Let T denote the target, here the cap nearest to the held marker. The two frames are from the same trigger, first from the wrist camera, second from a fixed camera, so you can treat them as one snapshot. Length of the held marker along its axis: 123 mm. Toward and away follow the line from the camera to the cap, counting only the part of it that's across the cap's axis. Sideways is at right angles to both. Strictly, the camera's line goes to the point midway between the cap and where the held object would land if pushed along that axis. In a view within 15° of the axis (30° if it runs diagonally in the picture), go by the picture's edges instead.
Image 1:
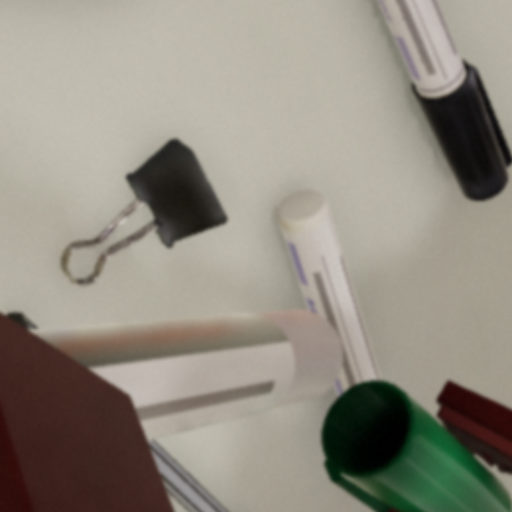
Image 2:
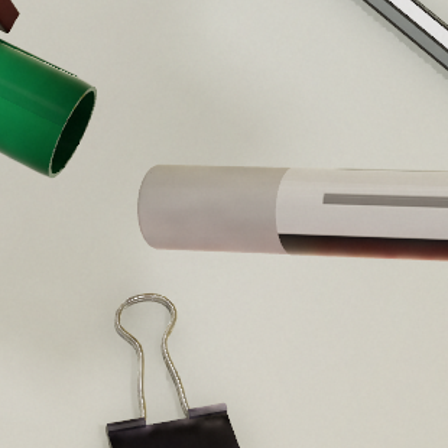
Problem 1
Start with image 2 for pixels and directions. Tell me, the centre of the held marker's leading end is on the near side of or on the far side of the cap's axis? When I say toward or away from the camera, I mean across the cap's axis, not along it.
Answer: far side

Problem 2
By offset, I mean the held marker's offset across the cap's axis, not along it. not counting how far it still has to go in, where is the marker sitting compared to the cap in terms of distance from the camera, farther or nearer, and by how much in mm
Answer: farther, 5.1 mm

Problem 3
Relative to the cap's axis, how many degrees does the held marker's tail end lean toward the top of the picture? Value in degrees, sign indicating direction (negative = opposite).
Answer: 21.6

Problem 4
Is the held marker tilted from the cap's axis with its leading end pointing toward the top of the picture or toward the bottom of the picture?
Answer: down

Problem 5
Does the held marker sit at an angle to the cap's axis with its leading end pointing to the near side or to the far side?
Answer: far side

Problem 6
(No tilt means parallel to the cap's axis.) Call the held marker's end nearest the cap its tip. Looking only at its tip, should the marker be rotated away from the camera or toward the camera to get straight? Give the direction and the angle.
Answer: Toward the camera, 18.1°
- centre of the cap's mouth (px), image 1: [367, 428]
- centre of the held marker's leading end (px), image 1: [301, 355]
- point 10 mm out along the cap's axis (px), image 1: [337, 405]
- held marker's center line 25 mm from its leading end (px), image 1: [244, 364]
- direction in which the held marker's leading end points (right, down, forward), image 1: [0.31, -0.15, 0.94]
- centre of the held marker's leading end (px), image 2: [154, 206]
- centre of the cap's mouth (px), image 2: [72, 132]
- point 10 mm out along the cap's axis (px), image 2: [129, 159]
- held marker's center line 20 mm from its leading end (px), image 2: [270, 210]
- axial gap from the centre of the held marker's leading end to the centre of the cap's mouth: 15.8 mm
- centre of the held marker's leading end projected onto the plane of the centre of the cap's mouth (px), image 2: [65, 163]
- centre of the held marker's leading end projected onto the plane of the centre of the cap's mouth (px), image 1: [349, 393]

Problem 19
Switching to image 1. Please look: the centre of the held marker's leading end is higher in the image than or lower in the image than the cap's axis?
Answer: higher
